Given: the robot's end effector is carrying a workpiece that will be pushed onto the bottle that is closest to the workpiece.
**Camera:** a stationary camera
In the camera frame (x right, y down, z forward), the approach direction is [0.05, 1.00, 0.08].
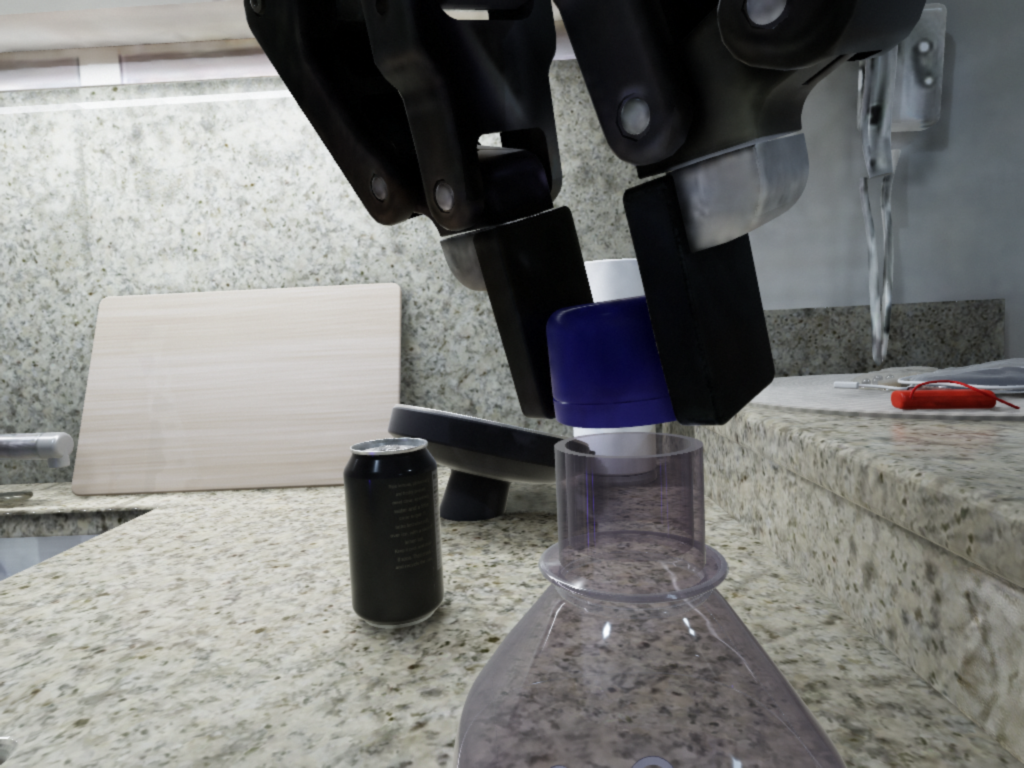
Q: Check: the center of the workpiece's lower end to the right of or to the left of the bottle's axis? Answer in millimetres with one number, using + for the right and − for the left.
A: +2.1
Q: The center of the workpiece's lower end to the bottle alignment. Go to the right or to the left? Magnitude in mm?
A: 2.1 mm left
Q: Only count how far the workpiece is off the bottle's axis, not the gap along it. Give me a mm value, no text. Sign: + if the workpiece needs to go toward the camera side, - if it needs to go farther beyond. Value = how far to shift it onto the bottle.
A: 5.4
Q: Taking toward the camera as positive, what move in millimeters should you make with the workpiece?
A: 5.4 mm
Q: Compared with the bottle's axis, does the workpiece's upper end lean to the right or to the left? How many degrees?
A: 5 degrees left
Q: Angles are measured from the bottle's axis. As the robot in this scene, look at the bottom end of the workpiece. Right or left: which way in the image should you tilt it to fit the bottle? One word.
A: left
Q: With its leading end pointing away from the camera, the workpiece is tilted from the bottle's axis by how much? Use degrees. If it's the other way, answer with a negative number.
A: +4
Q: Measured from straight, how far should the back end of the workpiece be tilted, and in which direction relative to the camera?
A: 4°, away from the camera
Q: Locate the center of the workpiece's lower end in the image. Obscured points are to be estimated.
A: (638, 409)
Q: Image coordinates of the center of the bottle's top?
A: (627, 443)
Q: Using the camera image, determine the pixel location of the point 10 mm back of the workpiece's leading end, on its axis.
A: (631, 354)
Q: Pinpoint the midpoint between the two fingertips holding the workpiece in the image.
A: (642, 403)
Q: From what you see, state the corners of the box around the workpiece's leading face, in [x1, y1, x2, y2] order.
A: [556, 392, 725, 429]
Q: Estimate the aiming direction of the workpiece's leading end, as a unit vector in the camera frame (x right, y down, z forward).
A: [0.15, 0.98, 0.12]
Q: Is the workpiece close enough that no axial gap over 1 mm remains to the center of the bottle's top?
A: No
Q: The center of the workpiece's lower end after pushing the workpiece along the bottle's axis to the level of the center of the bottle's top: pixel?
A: (639, 438)
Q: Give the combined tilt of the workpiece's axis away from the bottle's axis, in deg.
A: 6
